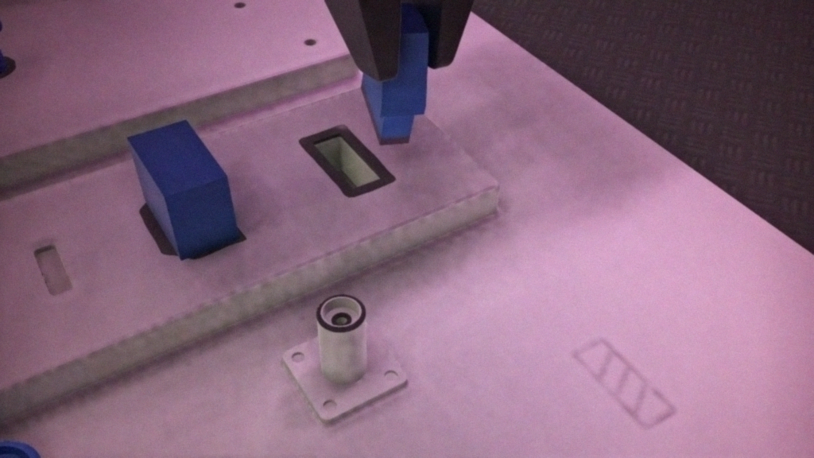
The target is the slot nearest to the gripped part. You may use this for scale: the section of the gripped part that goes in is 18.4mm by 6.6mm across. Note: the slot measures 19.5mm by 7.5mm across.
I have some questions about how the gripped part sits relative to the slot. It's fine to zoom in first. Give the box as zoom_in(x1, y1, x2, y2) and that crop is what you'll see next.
zoom_in(220, 0, 550, 330)
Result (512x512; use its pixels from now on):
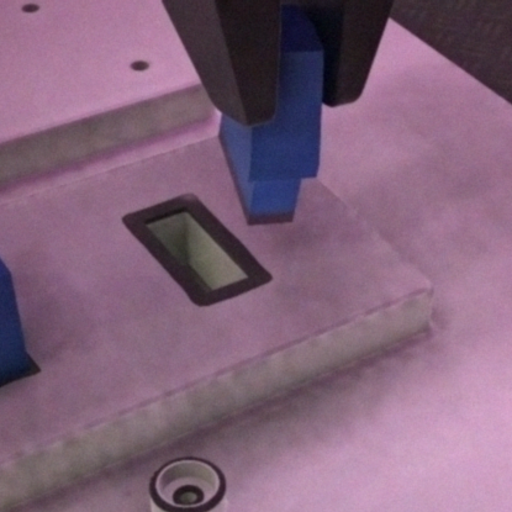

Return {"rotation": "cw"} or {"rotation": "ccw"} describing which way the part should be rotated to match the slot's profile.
{"rotation": "ccw"}

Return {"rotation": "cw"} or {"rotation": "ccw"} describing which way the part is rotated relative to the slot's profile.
{"rotation": "cw"}

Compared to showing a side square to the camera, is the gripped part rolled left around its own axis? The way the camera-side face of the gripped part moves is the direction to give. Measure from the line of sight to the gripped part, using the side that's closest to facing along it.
no

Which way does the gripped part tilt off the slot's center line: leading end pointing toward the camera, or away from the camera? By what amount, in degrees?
away, 8°

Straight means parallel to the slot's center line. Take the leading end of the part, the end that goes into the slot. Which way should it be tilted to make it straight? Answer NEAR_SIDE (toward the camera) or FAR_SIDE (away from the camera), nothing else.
NEAR_SIDE

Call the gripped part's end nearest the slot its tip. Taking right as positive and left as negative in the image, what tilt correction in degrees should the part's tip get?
7°

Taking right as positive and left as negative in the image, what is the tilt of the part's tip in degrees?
-7°

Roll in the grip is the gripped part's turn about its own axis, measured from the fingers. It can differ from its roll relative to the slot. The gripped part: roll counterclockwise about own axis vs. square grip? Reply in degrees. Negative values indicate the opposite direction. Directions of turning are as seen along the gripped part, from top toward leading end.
-14

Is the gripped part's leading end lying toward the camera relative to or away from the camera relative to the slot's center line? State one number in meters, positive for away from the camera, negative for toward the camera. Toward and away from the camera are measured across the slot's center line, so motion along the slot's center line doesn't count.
+0.0053

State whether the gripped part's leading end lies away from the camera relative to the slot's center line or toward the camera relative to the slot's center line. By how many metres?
away, 0.0053 m
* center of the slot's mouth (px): [195, 247]
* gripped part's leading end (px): [254, 178]
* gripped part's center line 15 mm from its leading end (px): [268, 95]
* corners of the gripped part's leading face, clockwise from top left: [217, 136], [260, 134], [292, 222], [247, 225]
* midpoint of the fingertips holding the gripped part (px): [289, 104]
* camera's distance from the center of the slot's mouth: 18.0 cm
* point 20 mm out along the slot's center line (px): [190, 128]
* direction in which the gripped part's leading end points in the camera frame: [-0.15, 0.63, 0.76]
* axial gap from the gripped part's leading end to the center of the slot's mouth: 0.0082 m
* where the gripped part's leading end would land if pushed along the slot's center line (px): [254, 224]
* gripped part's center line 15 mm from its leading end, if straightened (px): [254, 85]
